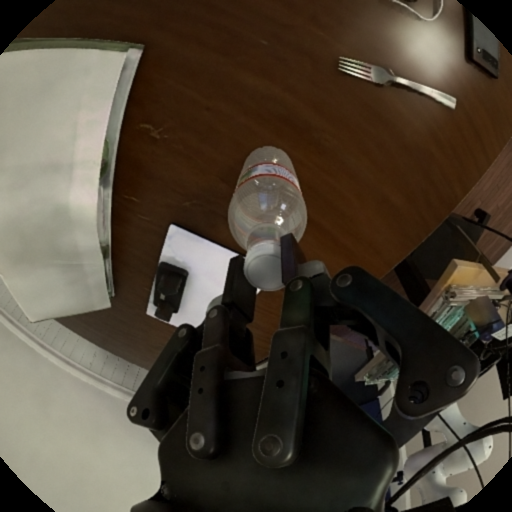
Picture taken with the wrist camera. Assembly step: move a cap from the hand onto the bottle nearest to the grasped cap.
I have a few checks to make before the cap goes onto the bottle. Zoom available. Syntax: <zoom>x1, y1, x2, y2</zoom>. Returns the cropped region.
<zoom>220, 210, 320, 310</zoom>
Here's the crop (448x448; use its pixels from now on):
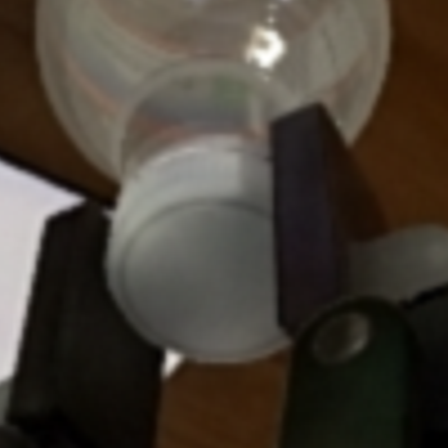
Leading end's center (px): [222, 230]
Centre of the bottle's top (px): [208, 194]
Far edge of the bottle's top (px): [207, 261]
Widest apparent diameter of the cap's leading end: 217 px
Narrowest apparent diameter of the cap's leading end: 181 px
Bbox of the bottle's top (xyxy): [119, 119, 298, 261]
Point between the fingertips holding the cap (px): [217, 210]
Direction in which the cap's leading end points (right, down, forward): [0.12, -0.53, 0.84]
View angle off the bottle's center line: 38 degrees
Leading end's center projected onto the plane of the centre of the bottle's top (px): [223, 192]
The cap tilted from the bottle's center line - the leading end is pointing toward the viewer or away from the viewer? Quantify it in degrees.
6 degrees away
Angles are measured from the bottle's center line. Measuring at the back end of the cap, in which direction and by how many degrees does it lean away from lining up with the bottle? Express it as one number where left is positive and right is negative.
+3°
